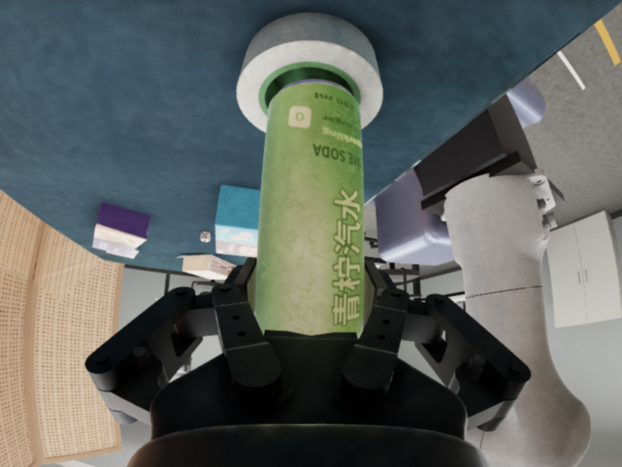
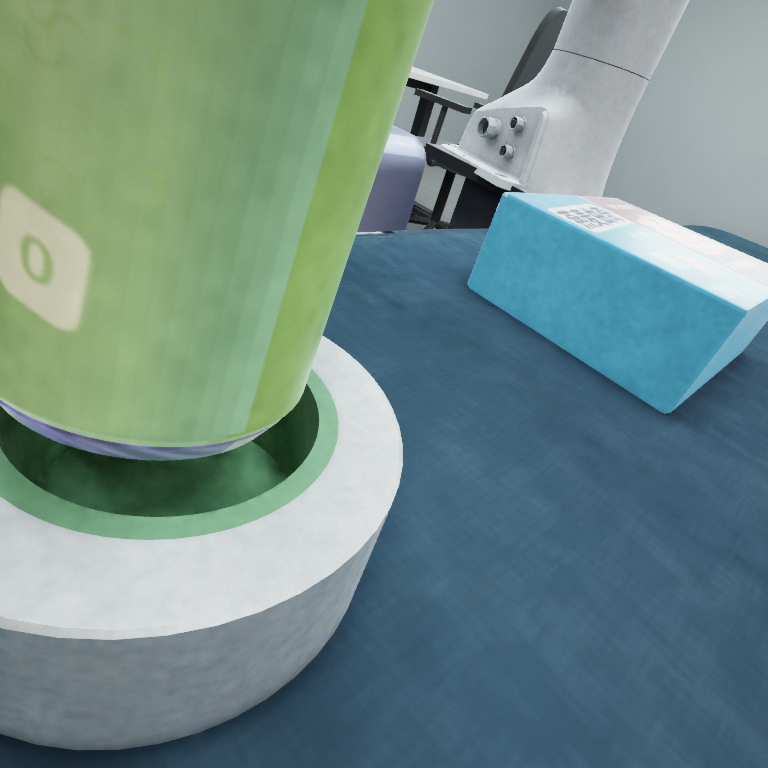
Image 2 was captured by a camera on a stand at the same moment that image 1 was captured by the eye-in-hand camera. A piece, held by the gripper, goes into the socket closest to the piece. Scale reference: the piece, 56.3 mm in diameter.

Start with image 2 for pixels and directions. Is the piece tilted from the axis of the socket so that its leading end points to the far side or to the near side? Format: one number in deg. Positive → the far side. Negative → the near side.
-6
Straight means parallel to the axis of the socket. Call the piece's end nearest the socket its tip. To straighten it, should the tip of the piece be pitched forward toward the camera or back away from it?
The tip should be pitched back away from the camera.
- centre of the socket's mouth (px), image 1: [309, 101]
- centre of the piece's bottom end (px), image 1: [314, 103]
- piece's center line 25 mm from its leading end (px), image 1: [313, 137]
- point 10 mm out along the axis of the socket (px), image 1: [309, 112]
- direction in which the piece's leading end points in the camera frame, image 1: [0.02, -0.99, 0.16]
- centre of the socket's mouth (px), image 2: [176, 400]
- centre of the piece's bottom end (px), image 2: [150, 378]
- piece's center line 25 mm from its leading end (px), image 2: [172, 253]
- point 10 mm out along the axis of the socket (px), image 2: [178, 359]
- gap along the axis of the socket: 5.2 mm
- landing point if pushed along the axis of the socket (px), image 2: [149, 399]
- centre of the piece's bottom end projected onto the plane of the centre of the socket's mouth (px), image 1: [314, 97]
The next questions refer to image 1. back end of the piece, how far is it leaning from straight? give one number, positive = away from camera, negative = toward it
+9°
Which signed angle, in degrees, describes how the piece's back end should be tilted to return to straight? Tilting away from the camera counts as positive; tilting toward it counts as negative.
-9°
